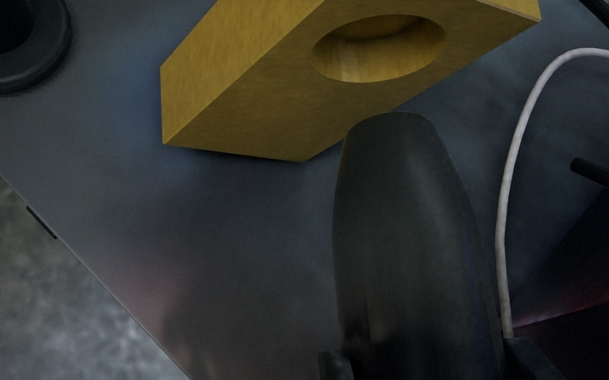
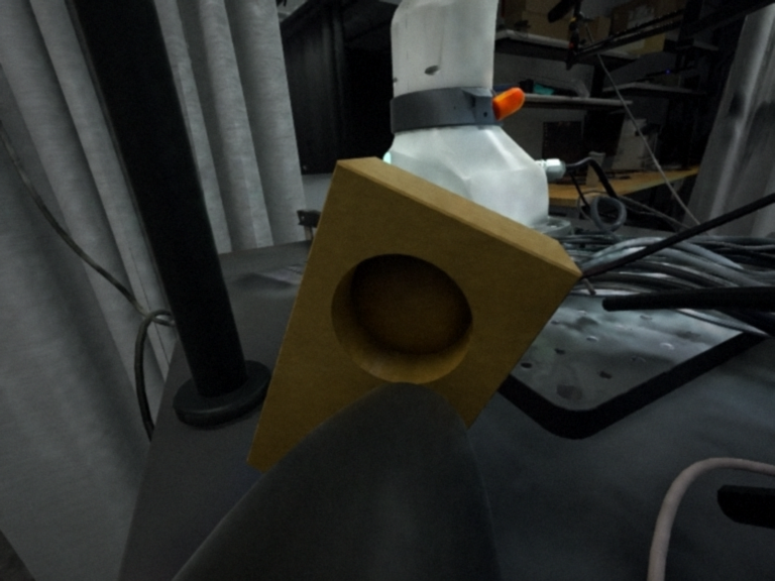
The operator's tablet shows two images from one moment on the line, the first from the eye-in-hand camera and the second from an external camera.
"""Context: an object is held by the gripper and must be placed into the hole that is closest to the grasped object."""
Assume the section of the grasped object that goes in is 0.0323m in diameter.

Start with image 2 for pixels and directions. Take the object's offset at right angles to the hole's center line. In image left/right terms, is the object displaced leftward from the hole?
No
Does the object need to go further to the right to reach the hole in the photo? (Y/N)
N
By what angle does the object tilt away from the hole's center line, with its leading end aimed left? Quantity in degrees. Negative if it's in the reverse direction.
-3
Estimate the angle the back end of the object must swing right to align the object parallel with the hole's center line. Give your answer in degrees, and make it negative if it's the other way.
3
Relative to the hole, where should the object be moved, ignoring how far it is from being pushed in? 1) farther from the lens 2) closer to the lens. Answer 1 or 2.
2
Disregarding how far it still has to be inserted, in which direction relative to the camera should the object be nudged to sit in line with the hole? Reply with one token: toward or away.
toward
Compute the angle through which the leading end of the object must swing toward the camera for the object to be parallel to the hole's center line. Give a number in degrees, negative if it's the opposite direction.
5
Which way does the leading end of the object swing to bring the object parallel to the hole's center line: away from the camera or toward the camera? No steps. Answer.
toward
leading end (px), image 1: (388, 130)
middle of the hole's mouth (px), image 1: (378, 51)
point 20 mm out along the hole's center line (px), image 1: (387, 122)
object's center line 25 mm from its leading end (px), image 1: (400, 213)
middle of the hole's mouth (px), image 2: (398, 323)
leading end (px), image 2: (410, 429)
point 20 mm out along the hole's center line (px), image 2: (374, 371)
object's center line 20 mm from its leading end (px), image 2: (383, 506)
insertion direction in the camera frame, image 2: [0.26, -0.37, 0.89]
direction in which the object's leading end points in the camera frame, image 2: [0.29, -0.27, 0.92]
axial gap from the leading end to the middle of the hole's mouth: 1.51 cm
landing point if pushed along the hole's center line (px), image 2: (422, 386)
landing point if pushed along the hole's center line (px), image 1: (382, 82)
